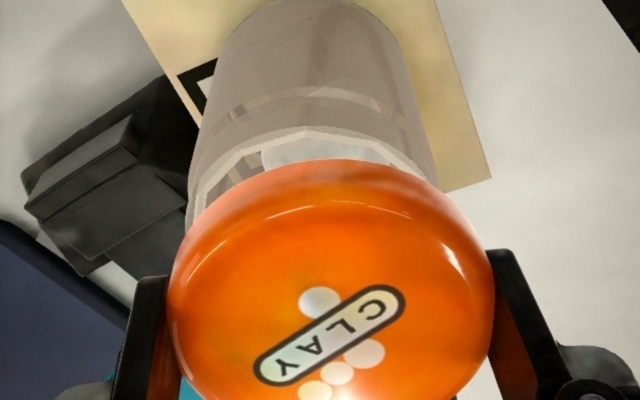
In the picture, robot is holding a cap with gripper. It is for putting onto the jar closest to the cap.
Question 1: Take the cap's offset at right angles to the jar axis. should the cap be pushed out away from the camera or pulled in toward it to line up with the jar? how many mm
pushed out away from the camera, 2 mm
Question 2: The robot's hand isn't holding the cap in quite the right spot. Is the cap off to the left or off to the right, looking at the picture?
It's off to the right.
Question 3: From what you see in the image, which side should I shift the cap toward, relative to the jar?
The left
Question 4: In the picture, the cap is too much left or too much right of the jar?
Too much right
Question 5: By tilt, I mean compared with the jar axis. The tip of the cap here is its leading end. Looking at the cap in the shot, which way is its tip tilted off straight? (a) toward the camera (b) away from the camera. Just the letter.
b
